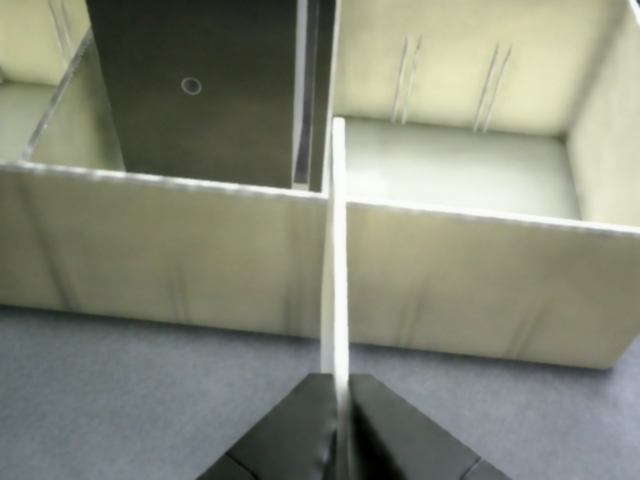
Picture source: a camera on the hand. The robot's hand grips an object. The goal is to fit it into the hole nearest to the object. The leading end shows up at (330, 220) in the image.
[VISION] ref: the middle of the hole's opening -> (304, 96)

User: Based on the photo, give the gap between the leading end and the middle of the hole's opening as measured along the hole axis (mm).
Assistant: 45.9 mm
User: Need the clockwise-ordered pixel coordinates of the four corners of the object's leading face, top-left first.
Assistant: (333, 117), (343, 118), (328, 293), (321, 293)
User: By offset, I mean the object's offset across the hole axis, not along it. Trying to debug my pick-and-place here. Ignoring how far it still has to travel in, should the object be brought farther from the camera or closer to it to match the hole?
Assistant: Farther
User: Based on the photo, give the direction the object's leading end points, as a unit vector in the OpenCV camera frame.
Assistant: [0.01, -0.81, 0.58]
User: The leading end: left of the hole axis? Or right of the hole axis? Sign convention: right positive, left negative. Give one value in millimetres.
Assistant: 10.9
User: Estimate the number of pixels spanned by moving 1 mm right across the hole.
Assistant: 3.6
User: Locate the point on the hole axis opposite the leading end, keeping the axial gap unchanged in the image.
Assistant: (284, 217)
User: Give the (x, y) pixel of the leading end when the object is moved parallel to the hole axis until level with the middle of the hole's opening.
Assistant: (343, 98)
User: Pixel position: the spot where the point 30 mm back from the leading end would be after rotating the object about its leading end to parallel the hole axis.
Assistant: (320, 327)
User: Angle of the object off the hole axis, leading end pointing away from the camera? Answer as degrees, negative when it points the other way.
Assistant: -4
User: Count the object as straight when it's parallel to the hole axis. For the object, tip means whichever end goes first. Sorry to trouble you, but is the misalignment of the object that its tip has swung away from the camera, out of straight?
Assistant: No
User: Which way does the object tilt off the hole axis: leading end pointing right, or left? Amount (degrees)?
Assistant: Left, 5 deg
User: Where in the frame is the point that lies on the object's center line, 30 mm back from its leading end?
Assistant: (330, 333)
